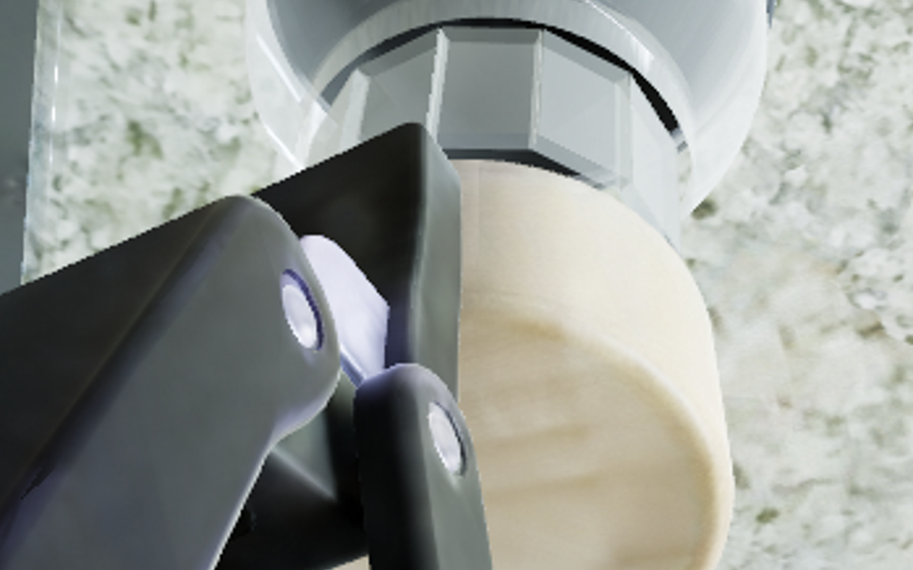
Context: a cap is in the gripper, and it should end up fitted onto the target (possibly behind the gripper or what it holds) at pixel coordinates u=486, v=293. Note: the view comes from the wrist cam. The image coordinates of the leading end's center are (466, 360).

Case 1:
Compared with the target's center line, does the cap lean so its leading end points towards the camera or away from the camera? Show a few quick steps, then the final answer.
Leading end at (466, 360)
10 mm back along its center line: (465, 426)
If it were straight, that would be at (459, 429)
The difference has a component of 2.9 px towards the camera
At about 7.6 px/mm, that's 2.9 / 7.6 = 0.4 mm
Its tail end leans asin(0.4 / 10) = 2° that way, so its leading end points away from the camera
Final answer: away
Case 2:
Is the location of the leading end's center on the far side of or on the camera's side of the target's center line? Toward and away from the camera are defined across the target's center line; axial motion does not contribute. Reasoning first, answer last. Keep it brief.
Leading end at (466, 360), target at (486, 293)
Gap along the axis ≈ 15.1 mm
Pushed straight on, it lands at (474, 267)
Its miss has a component of 24.8 px towards the camera
Scale that way ≈ 7.24 px/mm
Offset = 24.8 / 7.24 = 3.4 mm
Final answer: camera's side
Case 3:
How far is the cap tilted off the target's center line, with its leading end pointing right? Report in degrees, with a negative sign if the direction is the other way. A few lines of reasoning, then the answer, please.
Leading end at (466, 360)
10 mm back along its center line: (465, 426)
If it were straight, that would be at (459, 429)
The difference has a component of 5.0 px right
At about 10.38 px/mm, that's 5.0 / 10.38 = 0.5 mm
Its tail end leans asin(0.5 / 10) = 3° that way, so its leading end points left
Final answer: -3
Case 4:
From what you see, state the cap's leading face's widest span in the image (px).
492
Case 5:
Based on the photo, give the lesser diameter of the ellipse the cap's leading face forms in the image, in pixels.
382
